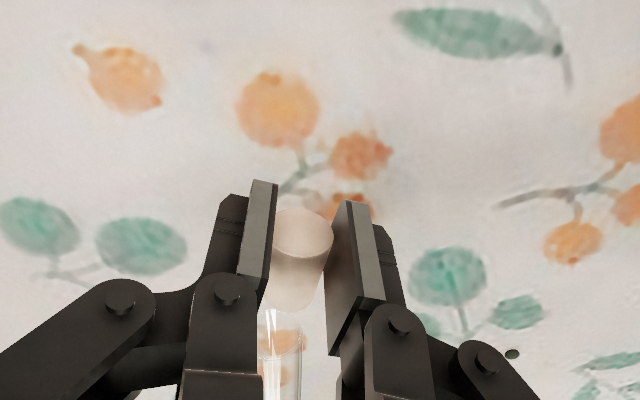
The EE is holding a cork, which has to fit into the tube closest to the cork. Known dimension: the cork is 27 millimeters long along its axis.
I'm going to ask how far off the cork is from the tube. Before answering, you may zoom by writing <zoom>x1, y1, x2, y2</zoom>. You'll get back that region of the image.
<zoom>190, 180, 390, 380</zoom>
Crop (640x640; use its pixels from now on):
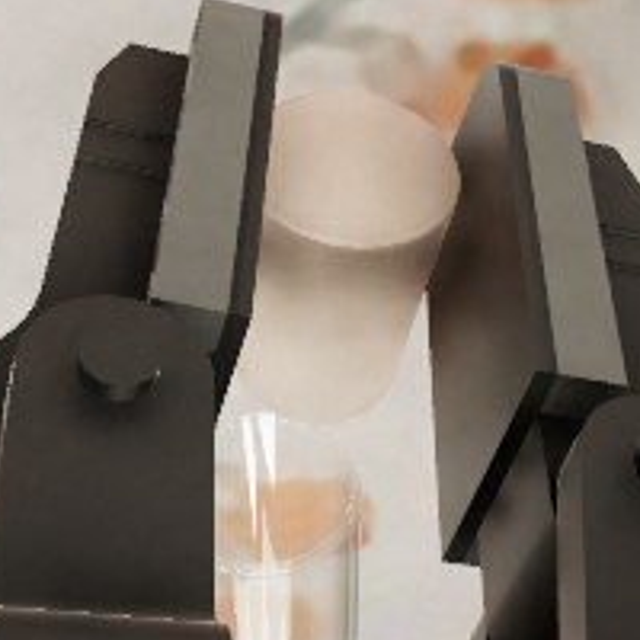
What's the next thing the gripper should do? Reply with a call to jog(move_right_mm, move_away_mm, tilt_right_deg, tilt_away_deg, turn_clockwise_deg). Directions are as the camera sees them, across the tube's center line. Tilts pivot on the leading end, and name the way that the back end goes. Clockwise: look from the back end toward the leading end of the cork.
jog(-5.1, -7.4, -6, 6, 0)
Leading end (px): (314, 359)
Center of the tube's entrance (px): (261, 486)
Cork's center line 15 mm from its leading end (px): (333, 256)
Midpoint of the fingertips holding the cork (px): (356, 167)
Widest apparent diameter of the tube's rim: 181 px
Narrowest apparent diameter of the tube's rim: 141 px
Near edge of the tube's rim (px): (260, 561)
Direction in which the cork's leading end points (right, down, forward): [-0.16, 0.74, 0.65]
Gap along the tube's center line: 10 mm
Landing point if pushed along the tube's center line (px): (313, 426)
